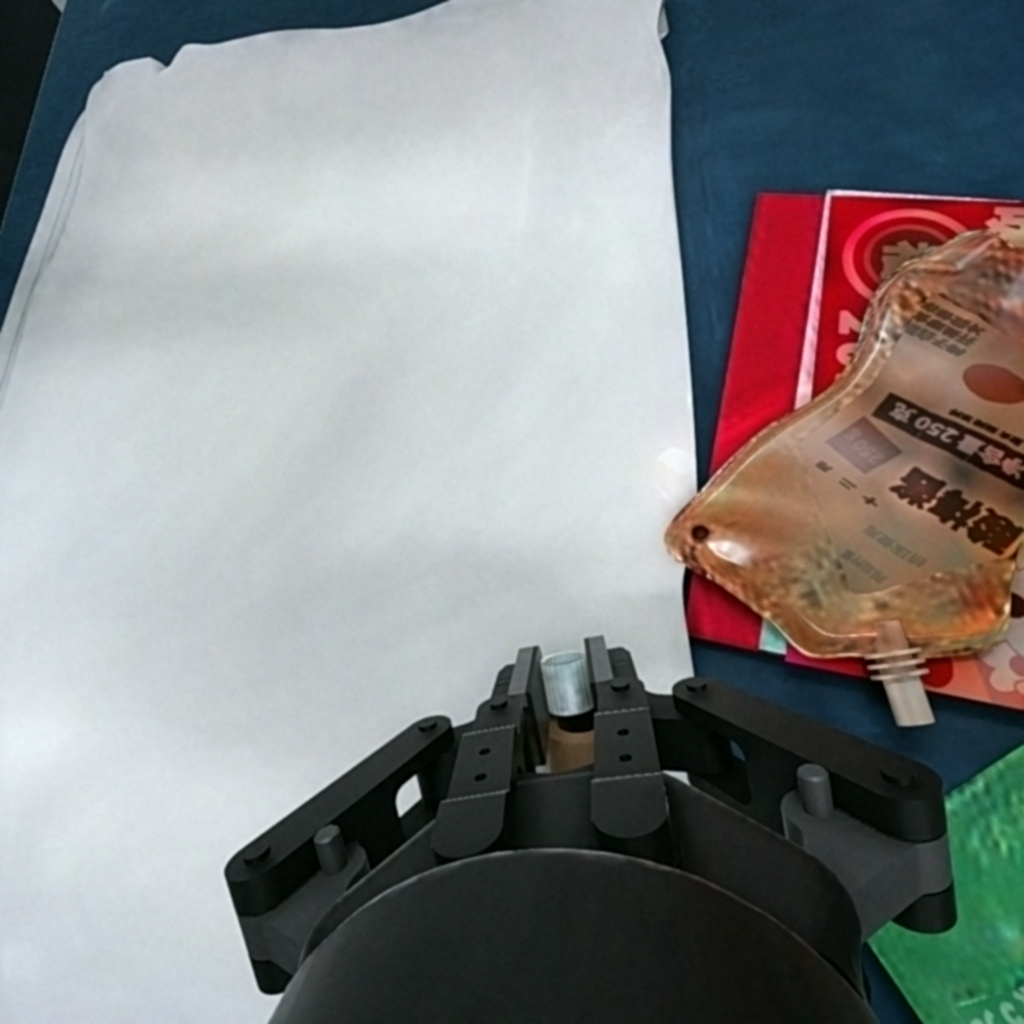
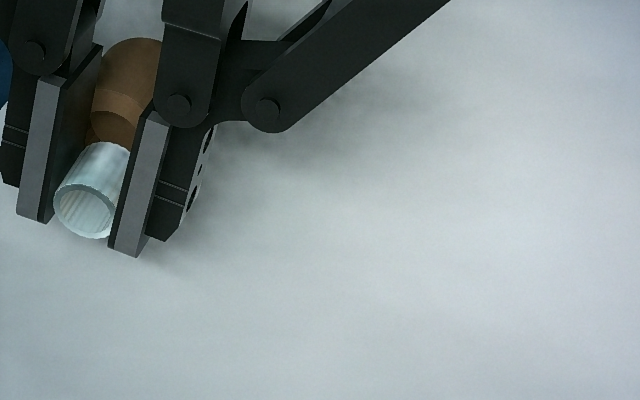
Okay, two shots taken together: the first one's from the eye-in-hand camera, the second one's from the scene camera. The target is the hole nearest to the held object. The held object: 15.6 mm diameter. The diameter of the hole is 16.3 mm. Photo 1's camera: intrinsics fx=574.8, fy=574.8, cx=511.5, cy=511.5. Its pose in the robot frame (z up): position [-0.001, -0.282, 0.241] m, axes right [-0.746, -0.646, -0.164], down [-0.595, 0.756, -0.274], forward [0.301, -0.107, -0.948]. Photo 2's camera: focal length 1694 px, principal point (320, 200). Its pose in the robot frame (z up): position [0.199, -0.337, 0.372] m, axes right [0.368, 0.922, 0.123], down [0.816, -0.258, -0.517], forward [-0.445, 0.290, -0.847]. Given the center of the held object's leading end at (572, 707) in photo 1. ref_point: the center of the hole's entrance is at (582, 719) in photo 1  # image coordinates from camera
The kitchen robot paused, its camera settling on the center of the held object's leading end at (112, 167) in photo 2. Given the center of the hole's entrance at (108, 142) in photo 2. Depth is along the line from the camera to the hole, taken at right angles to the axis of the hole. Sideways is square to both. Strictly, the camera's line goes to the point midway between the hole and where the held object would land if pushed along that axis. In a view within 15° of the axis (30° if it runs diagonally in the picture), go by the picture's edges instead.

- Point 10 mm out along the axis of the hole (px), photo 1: (576, 690)
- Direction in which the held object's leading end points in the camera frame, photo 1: [0.18, 0.98, -0.01]
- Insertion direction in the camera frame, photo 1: [0.19, 0.97, 0.12]
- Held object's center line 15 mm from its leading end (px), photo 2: (87, 207)
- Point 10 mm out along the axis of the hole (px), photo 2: (92, 163)
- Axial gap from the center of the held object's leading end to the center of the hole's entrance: 0.20 cm
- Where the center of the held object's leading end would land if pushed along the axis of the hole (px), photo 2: (115, 163)
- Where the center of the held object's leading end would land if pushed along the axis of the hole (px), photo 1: (573, 713)
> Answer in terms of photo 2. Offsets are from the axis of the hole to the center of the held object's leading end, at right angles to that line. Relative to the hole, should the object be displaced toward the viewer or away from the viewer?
Toward the viewer
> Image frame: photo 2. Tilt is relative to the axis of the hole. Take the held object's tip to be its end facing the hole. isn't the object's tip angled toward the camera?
yes
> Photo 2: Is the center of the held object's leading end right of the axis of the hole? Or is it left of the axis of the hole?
Right
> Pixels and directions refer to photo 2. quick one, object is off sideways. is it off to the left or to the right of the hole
to the right
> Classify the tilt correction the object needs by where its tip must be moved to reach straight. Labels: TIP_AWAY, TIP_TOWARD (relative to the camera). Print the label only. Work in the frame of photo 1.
TIP_AWAY
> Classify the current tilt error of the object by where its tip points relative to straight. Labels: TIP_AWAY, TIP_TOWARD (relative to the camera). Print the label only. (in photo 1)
TIP_TOWARD
